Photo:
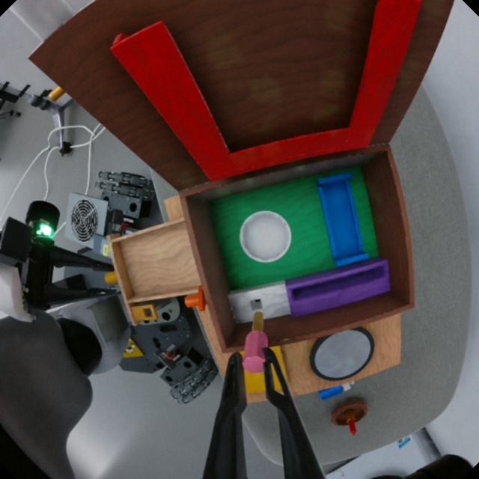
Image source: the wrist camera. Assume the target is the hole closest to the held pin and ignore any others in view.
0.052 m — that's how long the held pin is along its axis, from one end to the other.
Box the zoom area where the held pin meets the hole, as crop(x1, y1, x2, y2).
crop(230, 260, 330, 360)
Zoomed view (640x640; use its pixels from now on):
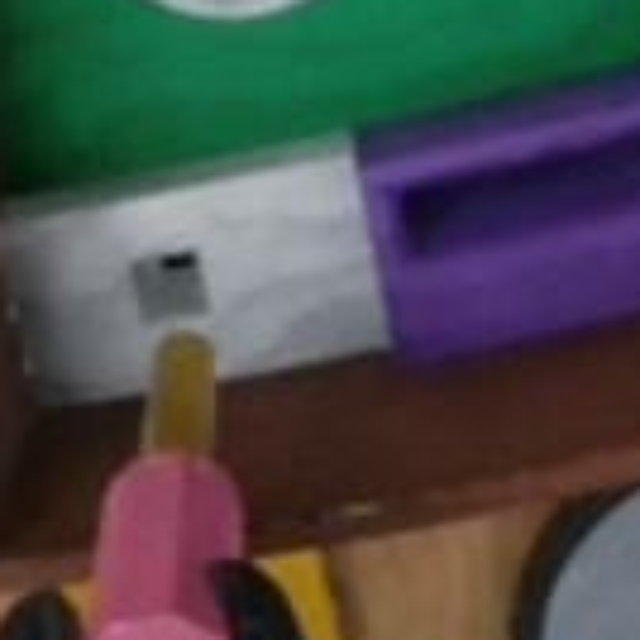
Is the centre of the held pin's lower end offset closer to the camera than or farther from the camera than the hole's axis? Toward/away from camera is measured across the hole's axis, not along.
Closer
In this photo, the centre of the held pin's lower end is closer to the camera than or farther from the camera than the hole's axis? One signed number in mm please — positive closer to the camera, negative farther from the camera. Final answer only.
2
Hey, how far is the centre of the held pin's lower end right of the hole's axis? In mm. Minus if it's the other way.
2
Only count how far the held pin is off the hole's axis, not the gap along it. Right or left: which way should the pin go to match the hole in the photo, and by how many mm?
Left, 2 mm
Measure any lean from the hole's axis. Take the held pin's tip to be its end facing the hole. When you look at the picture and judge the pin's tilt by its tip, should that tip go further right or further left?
The tip should go further right.
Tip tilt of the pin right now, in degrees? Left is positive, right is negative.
+3°
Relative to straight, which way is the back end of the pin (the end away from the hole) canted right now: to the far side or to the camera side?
Far side
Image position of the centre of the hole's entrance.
(173, 289)
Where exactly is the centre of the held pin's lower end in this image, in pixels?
(185, 341)
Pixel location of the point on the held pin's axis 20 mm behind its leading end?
(178, 445)
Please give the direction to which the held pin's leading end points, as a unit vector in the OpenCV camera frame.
[0.11, -0.19, 0.98]
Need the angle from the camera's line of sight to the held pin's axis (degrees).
29
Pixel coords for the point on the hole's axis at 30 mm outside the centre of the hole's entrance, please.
(150, 400)
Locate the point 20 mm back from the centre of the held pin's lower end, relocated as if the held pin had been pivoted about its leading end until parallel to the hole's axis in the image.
(170, 429)
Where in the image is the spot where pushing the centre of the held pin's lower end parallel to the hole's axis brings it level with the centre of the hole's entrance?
(196, 273)
